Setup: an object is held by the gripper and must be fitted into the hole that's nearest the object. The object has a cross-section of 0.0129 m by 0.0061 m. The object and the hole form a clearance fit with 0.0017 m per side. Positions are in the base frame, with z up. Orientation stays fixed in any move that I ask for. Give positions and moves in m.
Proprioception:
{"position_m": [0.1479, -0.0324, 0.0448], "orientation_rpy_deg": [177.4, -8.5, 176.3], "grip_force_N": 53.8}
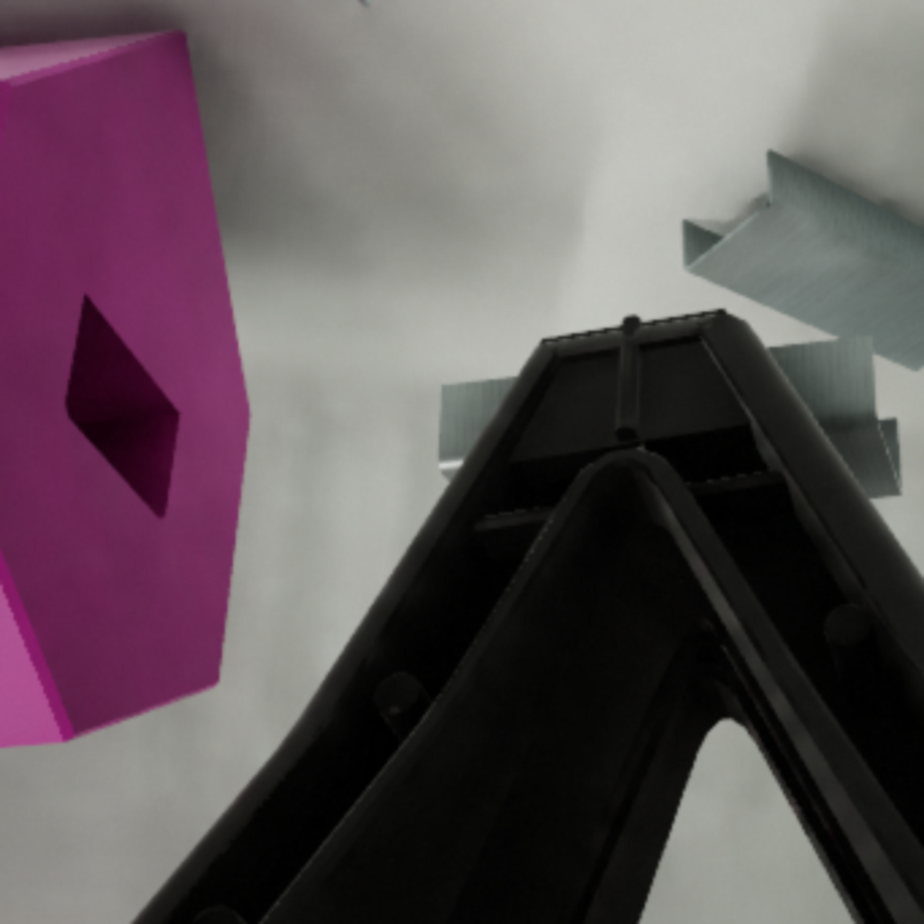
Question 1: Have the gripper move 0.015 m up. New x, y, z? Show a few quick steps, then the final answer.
Now at [0.1479, -0.0324, 0.0448]
Move by [0.0000, 0.0000, 0.0150]
x: 0.1479 + 0.0000 = 0.1479
y: -0.0324 + 0.0000 = -0.0324
z: 0.0448 + 0.0150 = 0.0598
=> [0.1479, -0.0324, 0.0598]

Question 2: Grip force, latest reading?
53.8 N
